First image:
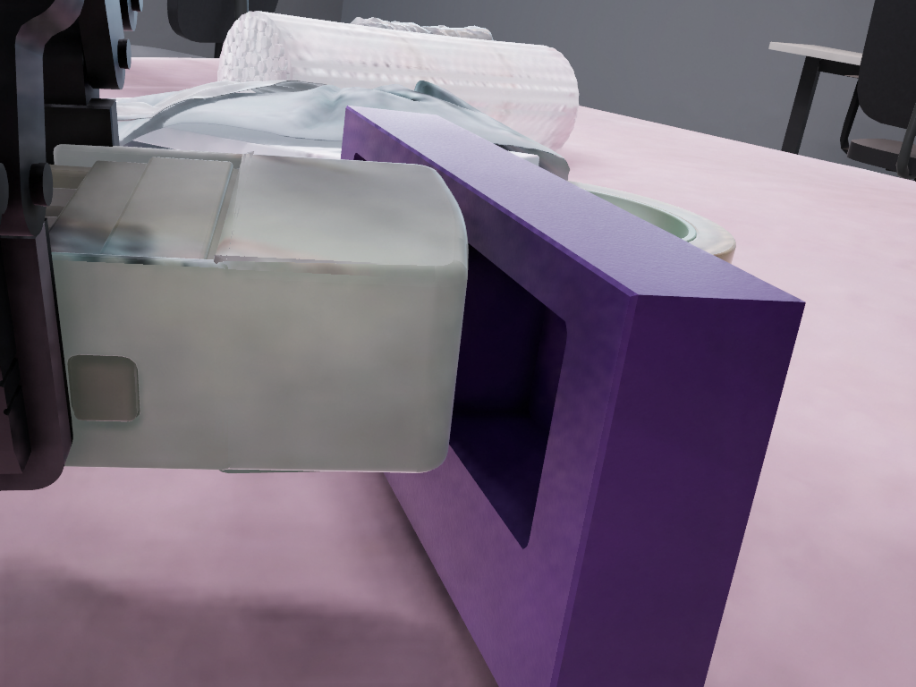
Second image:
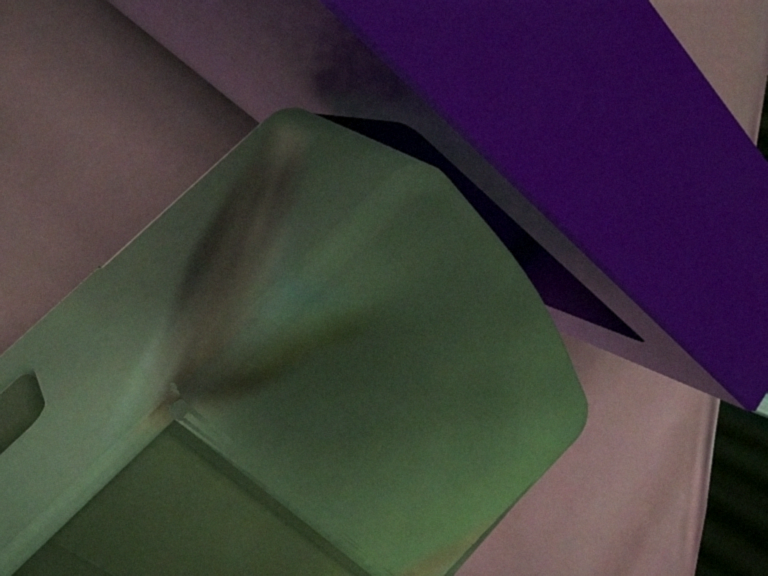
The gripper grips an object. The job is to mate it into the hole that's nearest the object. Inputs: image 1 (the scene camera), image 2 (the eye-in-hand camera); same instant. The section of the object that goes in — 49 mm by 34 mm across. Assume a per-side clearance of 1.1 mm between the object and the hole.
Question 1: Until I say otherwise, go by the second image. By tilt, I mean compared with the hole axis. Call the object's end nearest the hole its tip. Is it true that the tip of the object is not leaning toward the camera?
Yes
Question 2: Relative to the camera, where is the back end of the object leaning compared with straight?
Toward the camera
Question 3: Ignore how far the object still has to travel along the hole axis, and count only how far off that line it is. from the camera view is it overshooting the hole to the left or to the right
to the right
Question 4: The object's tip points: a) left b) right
b
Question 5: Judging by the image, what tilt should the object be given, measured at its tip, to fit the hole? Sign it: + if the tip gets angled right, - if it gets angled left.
-11.7°
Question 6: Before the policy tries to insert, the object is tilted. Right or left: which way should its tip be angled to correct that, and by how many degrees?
Left, 11.7 degrees
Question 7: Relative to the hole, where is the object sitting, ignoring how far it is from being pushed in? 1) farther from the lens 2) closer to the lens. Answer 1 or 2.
2
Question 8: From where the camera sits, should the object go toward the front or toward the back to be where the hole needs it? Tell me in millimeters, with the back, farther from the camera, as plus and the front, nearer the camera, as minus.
+11.2 mm
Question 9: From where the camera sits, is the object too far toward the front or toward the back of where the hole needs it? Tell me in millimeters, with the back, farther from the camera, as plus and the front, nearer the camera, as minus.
-11.2 mm
